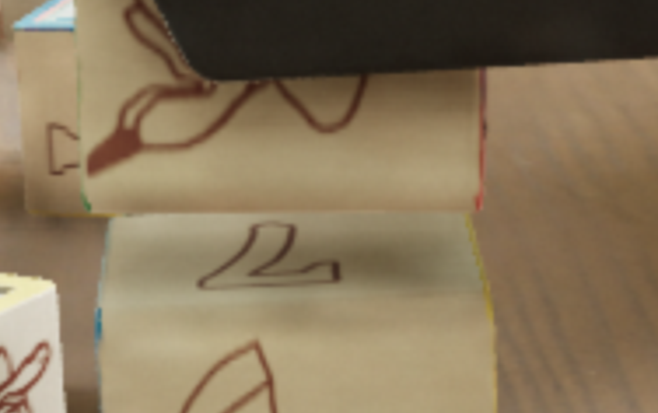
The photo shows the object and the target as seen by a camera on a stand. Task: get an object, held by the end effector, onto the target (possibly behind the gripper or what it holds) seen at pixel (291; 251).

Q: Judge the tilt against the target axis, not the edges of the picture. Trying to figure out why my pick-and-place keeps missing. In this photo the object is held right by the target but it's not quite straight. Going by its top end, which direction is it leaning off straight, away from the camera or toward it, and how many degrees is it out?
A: Away from the camera, 4°

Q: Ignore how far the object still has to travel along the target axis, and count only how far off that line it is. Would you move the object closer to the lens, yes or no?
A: No

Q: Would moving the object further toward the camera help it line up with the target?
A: No

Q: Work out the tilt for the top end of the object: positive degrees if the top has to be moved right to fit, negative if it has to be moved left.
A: -2°

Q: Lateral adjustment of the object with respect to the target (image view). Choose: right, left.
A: Left

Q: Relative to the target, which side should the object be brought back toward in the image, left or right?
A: Left
